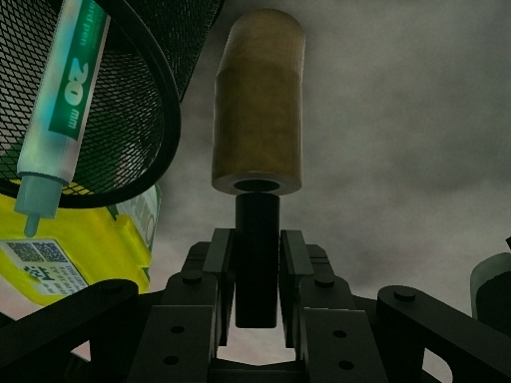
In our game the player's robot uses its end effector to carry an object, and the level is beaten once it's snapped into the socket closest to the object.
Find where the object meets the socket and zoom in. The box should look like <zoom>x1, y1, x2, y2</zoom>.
<zoom>140, 90, 420, 370</zoom>
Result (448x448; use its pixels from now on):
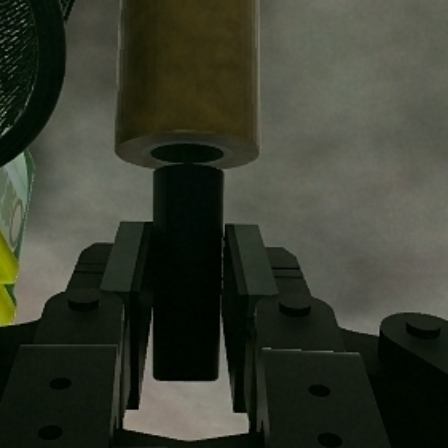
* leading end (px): x=188, y=172
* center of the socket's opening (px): x=187, y=154
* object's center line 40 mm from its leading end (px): x=185, y=362
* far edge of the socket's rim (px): x=187, y=163
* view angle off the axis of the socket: 74 deg
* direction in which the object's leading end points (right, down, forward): [0.02, -0.97, 0.26]
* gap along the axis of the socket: 7.0 mm
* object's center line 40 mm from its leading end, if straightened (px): x=186, y=362
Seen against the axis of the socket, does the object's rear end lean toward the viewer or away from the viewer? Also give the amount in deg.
0 deg
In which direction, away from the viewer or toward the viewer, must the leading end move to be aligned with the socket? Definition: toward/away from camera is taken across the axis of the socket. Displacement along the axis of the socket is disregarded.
away
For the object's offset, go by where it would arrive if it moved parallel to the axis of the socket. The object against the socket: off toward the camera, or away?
toward the camera
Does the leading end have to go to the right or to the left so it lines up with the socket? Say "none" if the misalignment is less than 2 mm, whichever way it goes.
none
